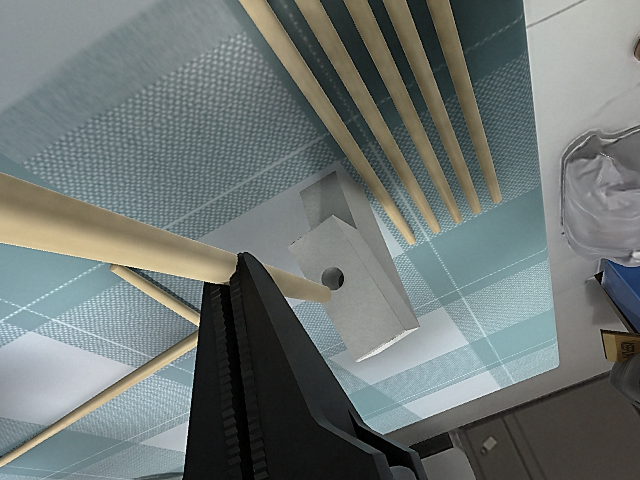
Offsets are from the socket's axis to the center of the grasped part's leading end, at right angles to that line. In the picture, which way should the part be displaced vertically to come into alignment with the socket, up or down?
Up
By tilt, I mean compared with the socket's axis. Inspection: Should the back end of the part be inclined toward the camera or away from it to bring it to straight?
The back end should be inclined 2° toward the camera.
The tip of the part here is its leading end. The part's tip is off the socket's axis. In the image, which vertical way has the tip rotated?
Down
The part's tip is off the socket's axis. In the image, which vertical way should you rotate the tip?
Up
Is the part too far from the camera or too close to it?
Too close to the camera, by 3.7 mm.
